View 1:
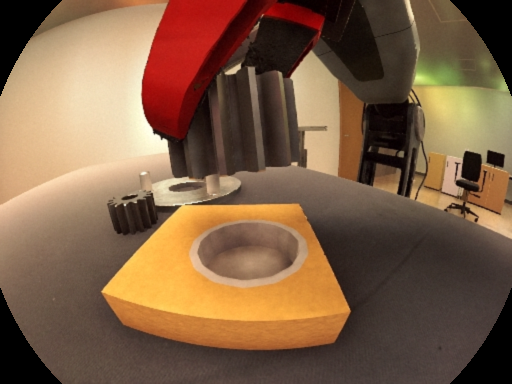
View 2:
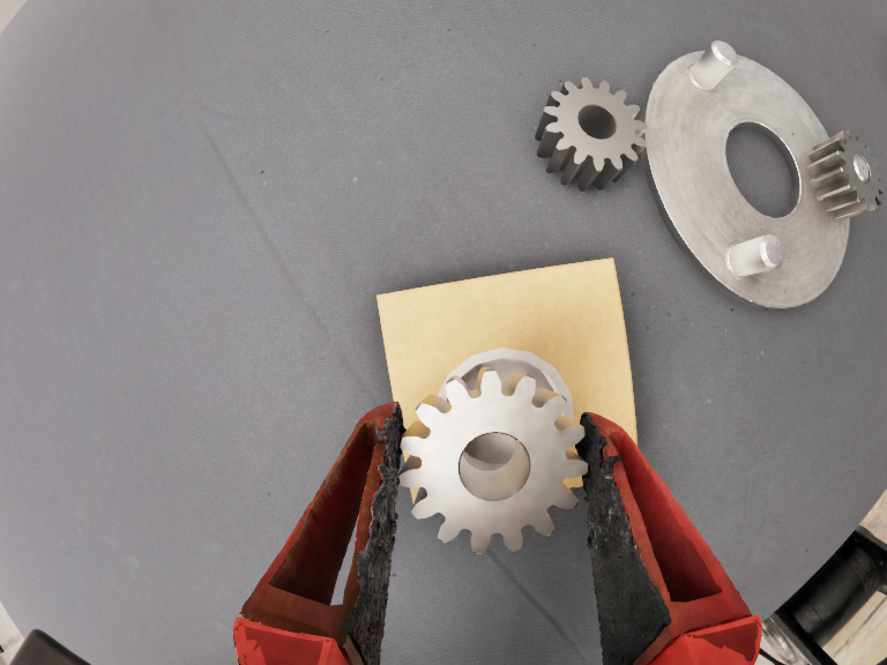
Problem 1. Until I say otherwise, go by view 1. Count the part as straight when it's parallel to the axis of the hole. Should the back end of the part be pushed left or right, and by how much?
Right, 4°
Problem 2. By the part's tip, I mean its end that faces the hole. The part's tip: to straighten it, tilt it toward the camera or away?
Away, by 2°.
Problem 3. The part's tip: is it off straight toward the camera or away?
Toward, by 2°.
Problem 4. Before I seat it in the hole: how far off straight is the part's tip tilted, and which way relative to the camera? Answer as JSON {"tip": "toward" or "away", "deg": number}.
{"tip": "toward", "deg": 2}
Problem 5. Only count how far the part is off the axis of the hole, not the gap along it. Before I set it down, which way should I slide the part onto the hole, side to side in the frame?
Right
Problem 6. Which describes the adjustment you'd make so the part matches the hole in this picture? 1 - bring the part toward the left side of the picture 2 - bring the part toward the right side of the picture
2
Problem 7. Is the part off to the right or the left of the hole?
It's off to the left.
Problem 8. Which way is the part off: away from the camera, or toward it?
toward
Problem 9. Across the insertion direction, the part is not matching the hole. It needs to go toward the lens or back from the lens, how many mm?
Back from the lens, 6.8 mm.
